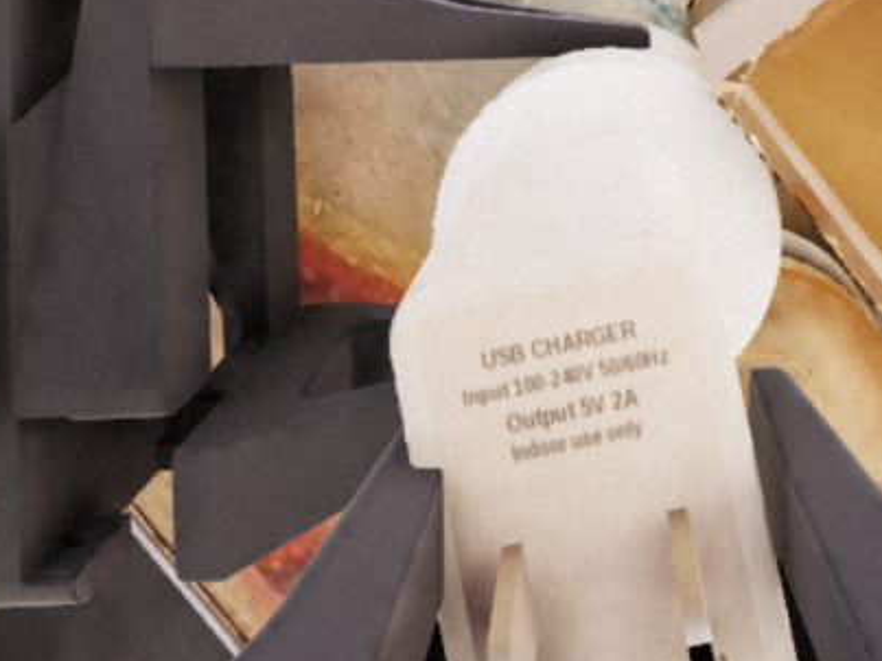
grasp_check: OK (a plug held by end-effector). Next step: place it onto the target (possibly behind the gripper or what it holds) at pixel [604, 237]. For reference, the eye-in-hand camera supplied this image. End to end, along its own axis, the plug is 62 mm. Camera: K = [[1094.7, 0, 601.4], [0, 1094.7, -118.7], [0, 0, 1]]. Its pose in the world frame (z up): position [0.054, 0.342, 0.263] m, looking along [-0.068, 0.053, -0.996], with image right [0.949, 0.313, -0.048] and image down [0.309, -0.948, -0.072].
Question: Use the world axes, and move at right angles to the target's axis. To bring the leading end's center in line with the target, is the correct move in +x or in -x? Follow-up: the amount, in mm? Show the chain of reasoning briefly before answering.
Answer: Move right ≈ 0.3 mm, along [0.95, 0.31, 0.00]
Move down in the image ≈ -2.3 mm, along [0.31, -0.95, 0.00]
x: 0.3 × 0.95 + -2.3 × 0.31 = -0.4 mm
Answer: 0.4 mm -x
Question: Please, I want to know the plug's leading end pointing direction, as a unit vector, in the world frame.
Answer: [-0.05, -0.02, -1.00]
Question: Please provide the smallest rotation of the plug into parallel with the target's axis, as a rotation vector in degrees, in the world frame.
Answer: [1, -3, 0]
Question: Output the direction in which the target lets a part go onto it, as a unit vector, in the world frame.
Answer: [0.00, 0.00, -1.00]
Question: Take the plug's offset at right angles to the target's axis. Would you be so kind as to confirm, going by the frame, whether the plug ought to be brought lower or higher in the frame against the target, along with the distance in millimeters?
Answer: Higher, 2.3 mm
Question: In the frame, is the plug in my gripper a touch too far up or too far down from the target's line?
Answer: down
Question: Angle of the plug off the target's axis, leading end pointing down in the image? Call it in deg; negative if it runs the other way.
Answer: 0
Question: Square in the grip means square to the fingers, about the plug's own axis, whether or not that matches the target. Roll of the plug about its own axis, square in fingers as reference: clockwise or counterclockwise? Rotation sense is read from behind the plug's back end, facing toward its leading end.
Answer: counterclockwise
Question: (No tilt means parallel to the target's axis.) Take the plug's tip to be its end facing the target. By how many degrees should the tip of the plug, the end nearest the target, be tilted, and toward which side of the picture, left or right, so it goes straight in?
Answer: 3° to the right
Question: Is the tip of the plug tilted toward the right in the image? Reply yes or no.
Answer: no
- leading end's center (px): (592, 314)
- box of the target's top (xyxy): [435, 63, 777, 415]
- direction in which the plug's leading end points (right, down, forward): [-0.01, 0.08, 1.00]
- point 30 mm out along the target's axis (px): (593, 301)
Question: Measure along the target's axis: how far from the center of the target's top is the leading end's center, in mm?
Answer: Unclear when looking along the axis: probably 24 to 42 mm. A look from the side would settle it.
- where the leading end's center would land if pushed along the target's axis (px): (603, 253)
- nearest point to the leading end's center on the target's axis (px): (594, 294)
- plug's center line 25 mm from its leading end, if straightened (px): (577, 397)
